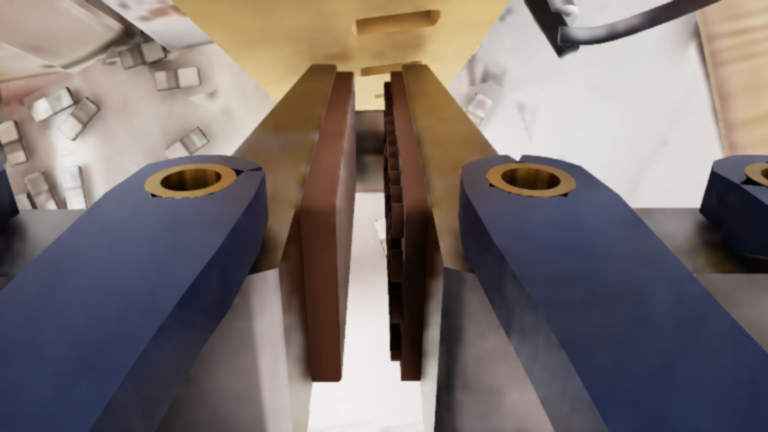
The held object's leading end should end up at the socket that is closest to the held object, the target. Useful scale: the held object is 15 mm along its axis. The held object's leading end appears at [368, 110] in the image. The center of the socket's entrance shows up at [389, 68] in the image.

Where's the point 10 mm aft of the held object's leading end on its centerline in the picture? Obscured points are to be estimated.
[369, 164]

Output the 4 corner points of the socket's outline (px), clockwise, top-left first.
[357, 68], [423, 59], [420, 69], [358, 77]

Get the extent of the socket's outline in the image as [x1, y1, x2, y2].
[357, 59, 423, 77]

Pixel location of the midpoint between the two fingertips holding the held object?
[369, 131]

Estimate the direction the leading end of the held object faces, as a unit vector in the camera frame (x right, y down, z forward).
[-0.03, -1.00, 0.03]

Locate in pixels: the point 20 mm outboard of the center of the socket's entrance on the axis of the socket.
[403, 173]

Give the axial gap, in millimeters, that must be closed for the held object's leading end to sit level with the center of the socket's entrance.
7.9 mm

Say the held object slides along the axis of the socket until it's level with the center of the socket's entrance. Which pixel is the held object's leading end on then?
[362, 68]

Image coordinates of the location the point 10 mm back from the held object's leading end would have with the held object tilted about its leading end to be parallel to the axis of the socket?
[375, 164]

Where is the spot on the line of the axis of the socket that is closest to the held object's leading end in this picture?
[395, 110]

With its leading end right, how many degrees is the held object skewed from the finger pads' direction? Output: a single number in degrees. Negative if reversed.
-1

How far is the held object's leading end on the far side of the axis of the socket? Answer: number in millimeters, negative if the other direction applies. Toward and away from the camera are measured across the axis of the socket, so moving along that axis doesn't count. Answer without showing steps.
-3.7

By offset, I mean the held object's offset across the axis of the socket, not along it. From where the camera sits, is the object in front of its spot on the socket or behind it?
in front

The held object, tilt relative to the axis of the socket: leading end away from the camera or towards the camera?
Away

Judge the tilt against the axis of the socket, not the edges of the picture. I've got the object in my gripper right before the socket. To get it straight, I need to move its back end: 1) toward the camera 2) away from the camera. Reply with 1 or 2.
2

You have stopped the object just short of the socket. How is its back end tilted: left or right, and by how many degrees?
Left, 6°

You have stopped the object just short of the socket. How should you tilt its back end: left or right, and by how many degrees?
Right, 6°
